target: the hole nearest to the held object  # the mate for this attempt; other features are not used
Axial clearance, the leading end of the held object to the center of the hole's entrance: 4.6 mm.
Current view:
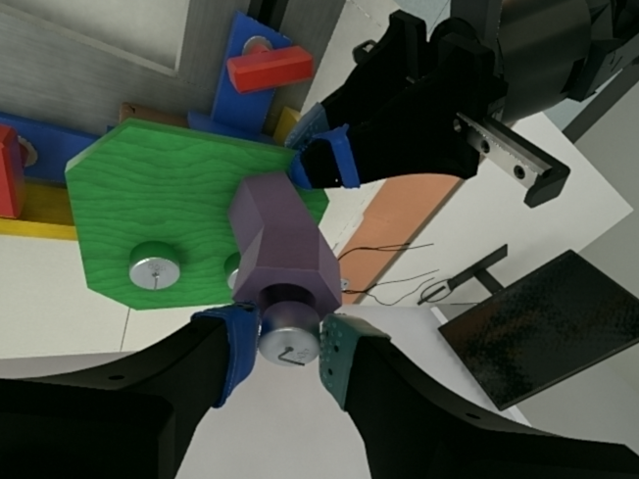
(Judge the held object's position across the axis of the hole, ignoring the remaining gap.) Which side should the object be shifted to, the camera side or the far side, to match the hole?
The camera side, 6.3 mm.
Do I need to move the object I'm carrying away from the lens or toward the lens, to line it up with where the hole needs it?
I need to move it toward the lens.
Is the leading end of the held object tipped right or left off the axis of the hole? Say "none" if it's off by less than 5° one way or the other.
none
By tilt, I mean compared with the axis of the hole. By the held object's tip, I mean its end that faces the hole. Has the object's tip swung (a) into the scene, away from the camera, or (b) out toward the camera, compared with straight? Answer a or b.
a
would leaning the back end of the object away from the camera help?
yes
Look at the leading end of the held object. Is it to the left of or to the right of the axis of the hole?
right
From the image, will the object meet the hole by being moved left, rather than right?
Yes
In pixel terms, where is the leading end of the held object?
(291, 320)
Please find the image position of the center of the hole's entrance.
(286, 302)
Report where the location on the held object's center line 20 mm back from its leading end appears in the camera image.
(288, 361)
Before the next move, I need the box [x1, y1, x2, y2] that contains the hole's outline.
[256, 283, 316, 319]
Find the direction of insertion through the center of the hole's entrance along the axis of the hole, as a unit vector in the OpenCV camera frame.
[0.05, -0.72, 0.69]
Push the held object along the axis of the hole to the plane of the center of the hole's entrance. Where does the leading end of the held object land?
(291, 312)
